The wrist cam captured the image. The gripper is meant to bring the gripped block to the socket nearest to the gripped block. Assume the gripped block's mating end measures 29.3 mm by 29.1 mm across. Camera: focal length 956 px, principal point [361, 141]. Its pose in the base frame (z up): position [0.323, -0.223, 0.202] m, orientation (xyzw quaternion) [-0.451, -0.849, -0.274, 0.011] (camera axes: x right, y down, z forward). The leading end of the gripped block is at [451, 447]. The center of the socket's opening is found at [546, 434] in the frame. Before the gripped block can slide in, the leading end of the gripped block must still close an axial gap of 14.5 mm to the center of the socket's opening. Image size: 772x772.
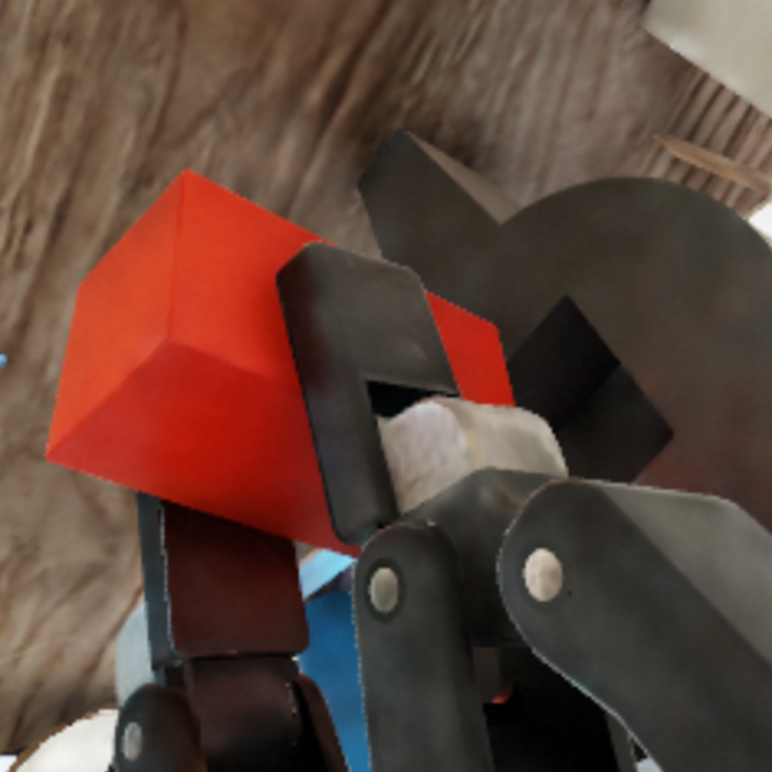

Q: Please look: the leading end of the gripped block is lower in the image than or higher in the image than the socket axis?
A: Lower
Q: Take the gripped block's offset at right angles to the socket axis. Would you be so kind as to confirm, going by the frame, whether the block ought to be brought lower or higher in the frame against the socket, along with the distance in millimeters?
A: Higher, 7.6 mm
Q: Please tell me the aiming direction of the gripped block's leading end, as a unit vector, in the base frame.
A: [-0.01, 1.00, 0.02]
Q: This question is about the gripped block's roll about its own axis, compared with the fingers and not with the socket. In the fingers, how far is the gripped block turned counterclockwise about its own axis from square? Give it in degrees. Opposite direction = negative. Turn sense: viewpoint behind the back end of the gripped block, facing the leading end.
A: 0
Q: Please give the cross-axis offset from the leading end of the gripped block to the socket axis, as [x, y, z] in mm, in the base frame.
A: [-8.6, 0.0, -0.3]
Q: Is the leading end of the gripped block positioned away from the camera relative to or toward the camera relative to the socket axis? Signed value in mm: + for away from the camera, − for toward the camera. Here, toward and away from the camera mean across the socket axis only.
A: +4.0
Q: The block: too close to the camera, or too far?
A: Too far
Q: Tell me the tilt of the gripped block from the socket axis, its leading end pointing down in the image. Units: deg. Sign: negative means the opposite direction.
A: 0
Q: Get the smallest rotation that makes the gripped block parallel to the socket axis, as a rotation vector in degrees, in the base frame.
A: [-1, 0, 0]
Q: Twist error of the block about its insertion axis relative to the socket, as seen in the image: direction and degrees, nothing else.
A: clockwise 16°
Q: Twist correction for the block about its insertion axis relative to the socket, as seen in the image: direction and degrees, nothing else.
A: counterclockwise 16°
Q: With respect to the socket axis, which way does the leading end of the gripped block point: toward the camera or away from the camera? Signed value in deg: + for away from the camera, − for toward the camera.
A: -1
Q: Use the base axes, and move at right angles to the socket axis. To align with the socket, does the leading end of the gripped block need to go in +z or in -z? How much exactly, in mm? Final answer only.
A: 0.3 mm -z
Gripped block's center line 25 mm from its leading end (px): [327, 395]
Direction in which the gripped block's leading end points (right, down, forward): [0.77, 0.45, 0.46]
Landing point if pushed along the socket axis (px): [514, 472]
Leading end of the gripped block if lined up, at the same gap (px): [484, 407]
